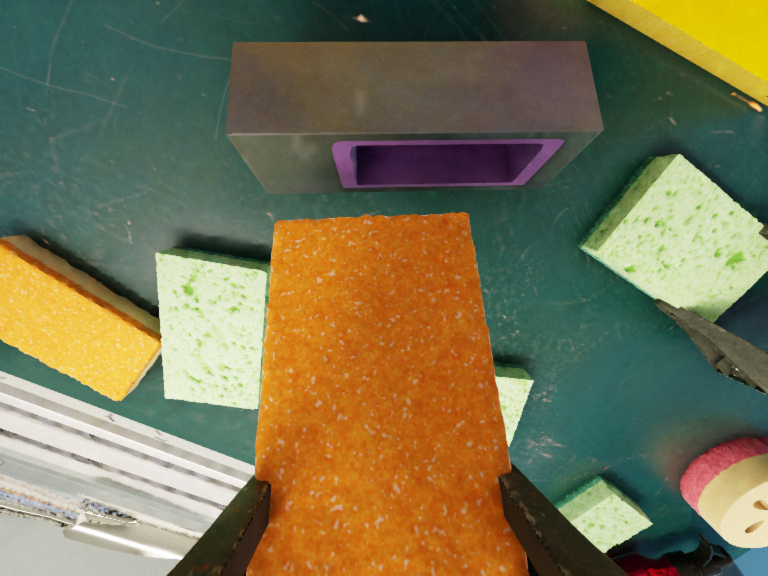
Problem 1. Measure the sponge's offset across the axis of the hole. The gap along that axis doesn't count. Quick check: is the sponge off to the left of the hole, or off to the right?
It's off to the left.

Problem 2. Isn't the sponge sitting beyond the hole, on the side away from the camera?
No

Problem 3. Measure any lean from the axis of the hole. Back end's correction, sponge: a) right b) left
b

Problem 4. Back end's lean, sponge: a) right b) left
a

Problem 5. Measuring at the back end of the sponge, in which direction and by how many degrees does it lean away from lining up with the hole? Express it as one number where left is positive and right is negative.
-1.9°

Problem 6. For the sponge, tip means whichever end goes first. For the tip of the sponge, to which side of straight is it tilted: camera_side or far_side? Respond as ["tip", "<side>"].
["tip", "far_side"]

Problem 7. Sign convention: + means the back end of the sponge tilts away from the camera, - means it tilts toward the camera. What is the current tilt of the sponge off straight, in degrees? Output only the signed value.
-7.6
